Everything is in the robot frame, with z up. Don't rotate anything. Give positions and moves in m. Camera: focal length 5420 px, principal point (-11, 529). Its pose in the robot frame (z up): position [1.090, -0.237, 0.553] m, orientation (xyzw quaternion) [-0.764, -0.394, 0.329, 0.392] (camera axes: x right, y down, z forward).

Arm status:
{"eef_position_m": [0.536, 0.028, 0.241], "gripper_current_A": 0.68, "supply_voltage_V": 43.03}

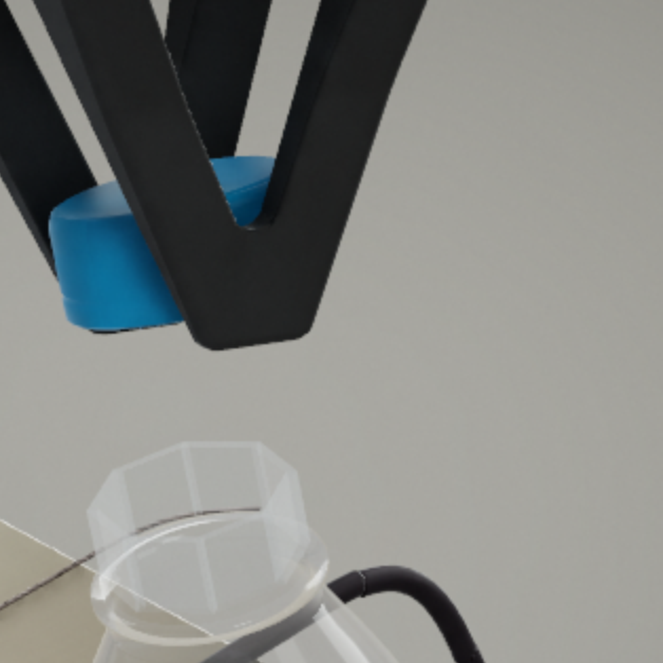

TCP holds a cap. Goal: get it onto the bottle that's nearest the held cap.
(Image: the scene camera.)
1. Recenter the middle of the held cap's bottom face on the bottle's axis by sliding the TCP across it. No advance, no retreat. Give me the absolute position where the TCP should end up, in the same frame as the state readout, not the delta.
[0.541, 0.020, 0.241]
